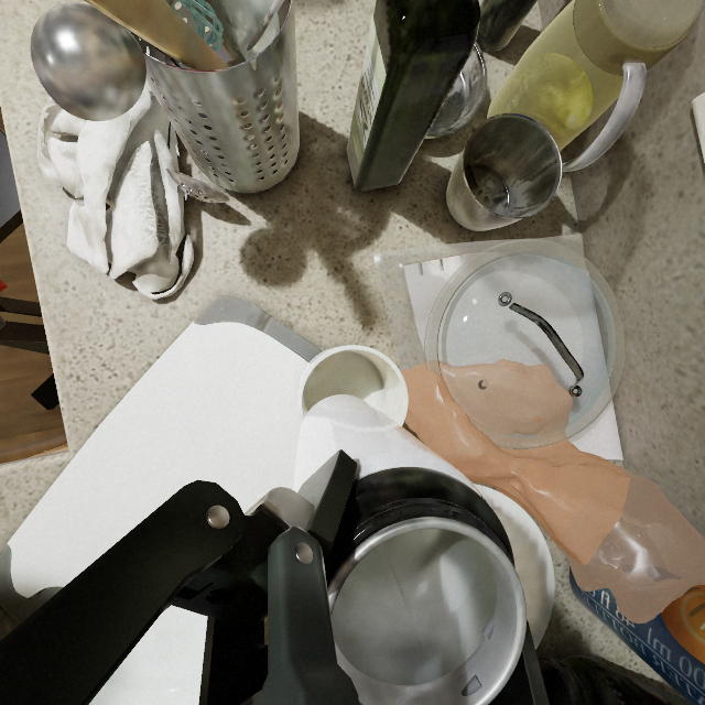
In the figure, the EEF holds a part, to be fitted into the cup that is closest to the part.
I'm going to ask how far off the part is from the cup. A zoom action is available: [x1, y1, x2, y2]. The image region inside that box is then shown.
[110, 220, 540, 650]
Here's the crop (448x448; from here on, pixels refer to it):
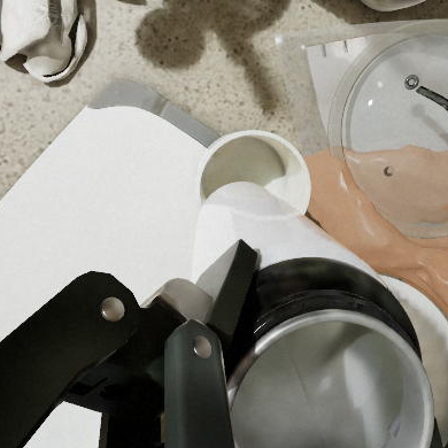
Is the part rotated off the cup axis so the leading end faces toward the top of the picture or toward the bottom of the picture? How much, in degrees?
up, 0.3°
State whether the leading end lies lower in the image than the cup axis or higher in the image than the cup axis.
lower
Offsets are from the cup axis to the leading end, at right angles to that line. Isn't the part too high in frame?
No
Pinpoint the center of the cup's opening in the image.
(254, 188)
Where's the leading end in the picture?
(241, 225)
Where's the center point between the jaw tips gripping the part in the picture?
(314, 329)
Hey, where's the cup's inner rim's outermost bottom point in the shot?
(254, 242)
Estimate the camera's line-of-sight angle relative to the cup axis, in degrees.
9.8°
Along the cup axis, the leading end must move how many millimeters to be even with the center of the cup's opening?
Hard to tell from nearly end-on: roughly 0 to 20 mm. A side view would help.
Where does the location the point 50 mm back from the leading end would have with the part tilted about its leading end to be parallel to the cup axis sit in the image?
(248, 241)
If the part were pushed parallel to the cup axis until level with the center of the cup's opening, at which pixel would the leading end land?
(241, 224)
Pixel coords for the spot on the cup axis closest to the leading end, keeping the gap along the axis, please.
(254, 189)
